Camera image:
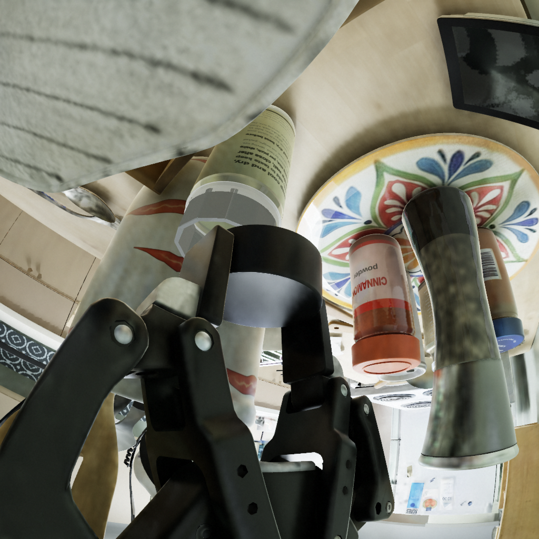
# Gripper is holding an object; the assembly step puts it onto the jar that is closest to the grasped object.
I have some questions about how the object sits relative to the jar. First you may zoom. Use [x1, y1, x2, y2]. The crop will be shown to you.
[140, 140, 410, 410]
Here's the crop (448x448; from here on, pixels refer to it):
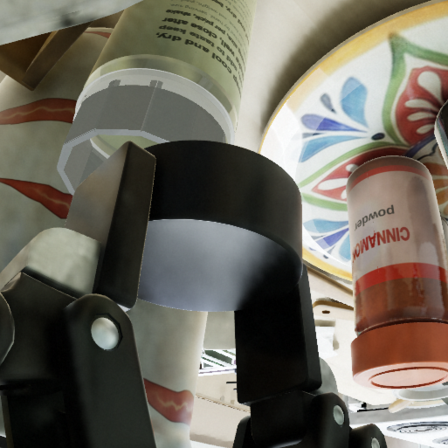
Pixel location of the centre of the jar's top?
(136, 187)
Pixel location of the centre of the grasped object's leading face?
(202, 204)
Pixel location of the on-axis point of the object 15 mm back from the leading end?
(197, 256)
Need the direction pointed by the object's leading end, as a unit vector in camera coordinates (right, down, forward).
[0.07, -0.83, 0.56]
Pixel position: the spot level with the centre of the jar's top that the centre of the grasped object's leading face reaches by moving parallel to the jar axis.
(203, 197)
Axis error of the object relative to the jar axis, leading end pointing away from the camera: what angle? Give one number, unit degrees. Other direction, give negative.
1
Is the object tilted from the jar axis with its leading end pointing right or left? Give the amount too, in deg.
4° left
